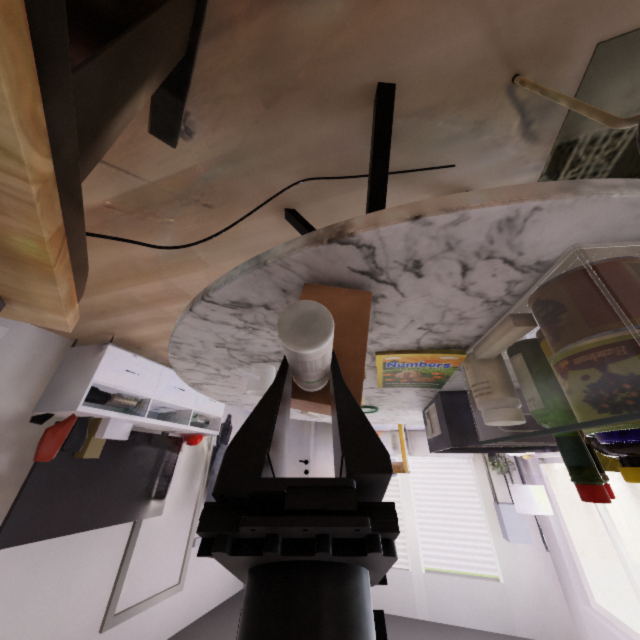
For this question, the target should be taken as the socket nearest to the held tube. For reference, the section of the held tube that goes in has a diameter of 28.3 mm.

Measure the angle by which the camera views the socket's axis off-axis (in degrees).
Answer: 19°
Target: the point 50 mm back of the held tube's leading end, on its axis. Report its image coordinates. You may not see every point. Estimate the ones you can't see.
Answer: (308, 348)
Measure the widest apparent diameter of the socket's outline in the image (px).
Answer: 39 px
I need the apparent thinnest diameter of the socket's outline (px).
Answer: 37 px
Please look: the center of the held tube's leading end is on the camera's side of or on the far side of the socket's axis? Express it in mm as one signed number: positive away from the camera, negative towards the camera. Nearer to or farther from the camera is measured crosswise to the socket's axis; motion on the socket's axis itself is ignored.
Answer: -2.8
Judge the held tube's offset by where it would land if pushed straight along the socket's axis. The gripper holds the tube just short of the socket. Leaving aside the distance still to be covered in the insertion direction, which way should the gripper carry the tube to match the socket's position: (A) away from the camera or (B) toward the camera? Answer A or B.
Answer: A
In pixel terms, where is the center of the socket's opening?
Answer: (311, 372)
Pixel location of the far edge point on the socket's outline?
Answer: (308, 354)
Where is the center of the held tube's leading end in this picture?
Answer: (311, 373)
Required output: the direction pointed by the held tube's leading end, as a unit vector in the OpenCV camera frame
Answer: [0.01, 0.49, 0.87]
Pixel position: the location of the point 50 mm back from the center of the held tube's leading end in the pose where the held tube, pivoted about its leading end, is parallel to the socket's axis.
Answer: (307, 346)
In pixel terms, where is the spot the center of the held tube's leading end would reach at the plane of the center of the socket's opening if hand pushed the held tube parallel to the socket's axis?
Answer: (312, 375)
